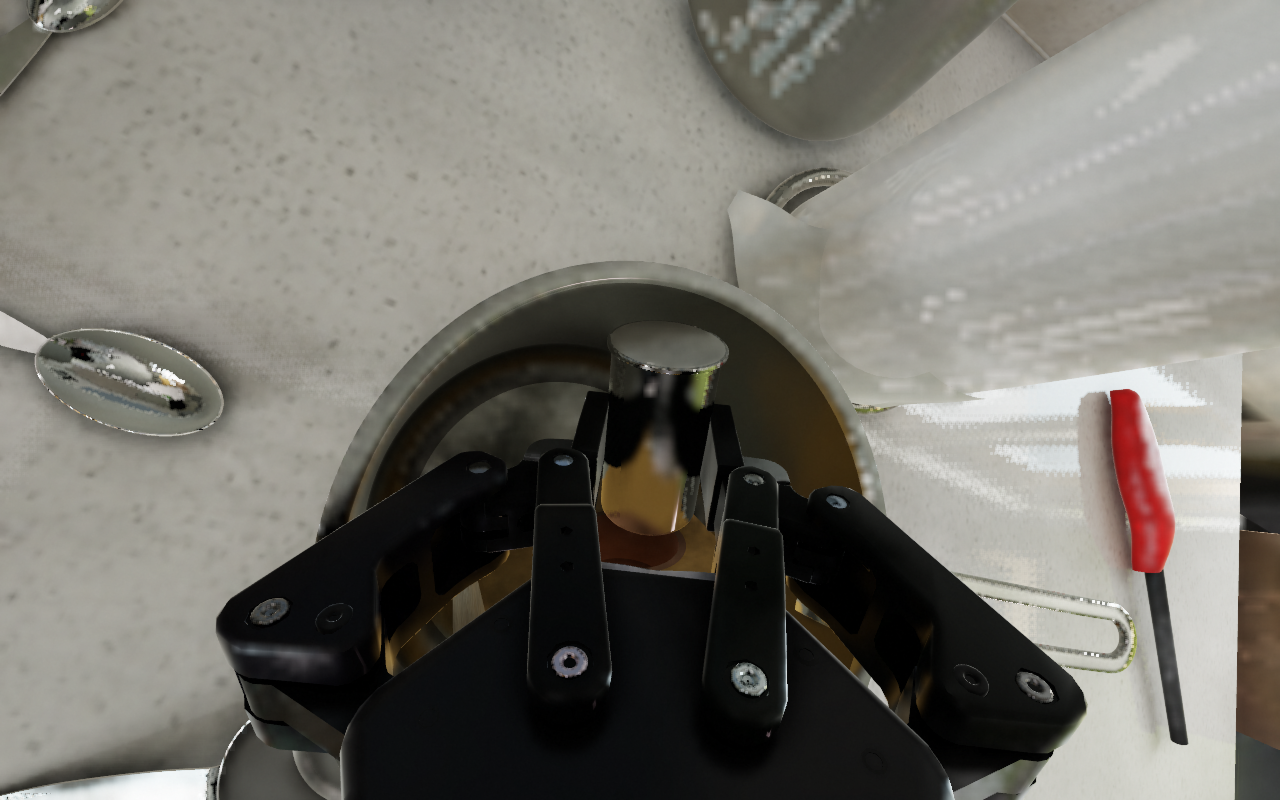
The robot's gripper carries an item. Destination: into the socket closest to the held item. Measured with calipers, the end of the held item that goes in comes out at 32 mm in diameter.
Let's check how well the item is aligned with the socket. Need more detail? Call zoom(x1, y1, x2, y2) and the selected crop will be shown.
zoom(470, 210, 880, 620)
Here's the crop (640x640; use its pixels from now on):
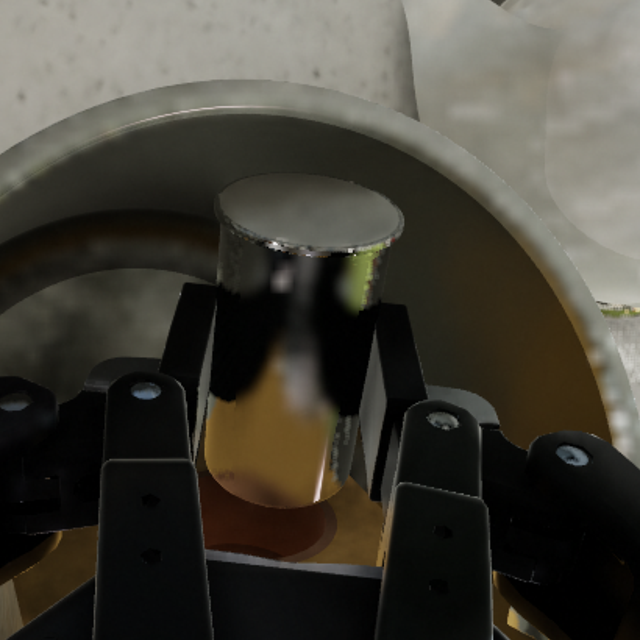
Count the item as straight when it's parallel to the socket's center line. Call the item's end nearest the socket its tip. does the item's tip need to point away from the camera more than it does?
no
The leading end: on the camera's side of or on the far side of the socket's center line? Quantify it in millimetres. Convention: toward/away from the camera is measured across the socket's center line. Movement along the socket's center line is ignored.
8.3 mm to the far side
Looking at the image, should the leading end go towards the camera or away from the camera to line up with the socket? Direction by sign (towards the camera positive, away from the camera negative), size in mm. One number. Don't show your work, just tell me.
8.3
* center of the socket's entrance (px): (248, 512)
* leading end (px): (277, 459)
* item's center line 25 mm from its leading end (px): (289, 364)
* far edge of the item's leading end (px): (281, 414)
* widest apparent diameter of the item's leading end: 147 px
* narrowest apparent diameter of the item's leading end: 96 px
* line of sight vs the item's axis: 49.9°
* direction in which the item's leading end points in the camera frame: [-0.09, 0.87, 0.49]
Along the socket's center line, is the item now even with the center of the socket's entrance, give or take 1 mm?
no
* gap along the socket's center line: 8.9 mm
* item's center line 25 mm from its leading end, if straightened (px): (290, 353)
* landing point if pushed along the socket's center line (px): (272, 494)
